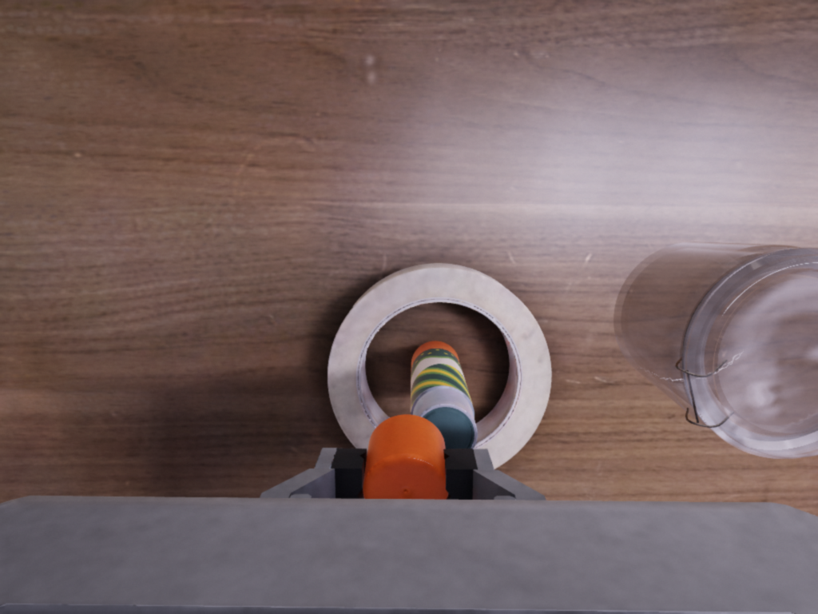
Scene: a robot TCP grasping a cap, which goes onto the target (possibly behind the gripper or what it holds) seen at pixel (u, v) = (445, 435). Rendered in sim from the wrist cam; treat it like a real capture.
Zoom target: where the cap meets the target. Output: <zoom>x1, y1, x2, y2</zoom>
<zoom>260, 300, 530, 570</zoom>
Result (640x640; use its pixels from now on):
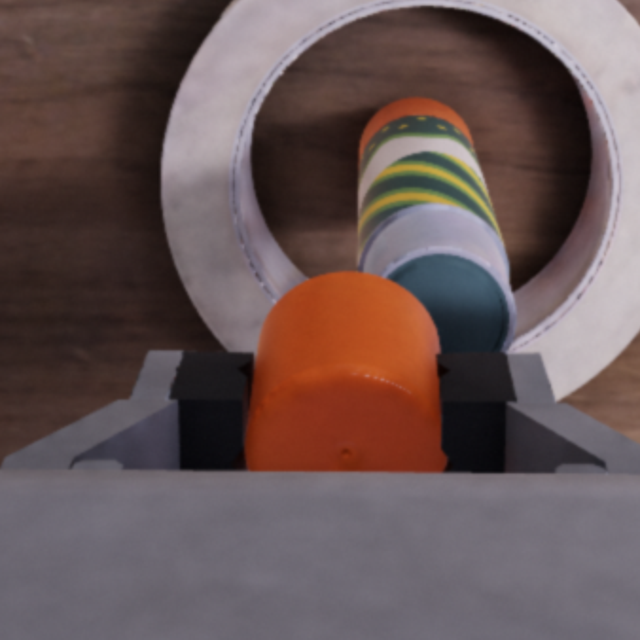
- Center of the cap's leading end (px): (348, 351)
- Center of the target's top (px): (439, 320)
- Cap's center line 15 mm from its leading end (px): (347, 413)
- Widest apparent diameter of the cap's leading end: 181 px
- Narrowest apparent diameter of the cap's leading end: 157 px
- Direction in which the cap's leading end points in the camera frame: [0.01, -0.31, 0.95]
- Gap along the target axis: 15.5 mm
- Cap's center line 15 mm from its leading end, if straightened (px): (347, 399)
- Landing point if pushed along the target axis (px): (350, 309)
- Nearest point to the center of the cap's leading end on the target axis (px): (445, 363)
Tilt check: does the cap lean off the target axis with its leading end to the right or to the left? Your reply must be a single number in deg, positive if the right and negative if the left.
0.7
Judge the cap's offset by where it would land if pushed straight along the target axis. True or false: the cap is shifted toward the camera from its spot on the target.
True
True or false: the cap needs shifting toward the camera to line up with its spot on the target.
False
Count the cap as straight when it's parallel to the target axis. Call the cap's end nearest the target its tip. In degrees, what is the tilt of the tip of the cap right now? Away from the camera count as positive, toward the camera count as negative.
-8.3°
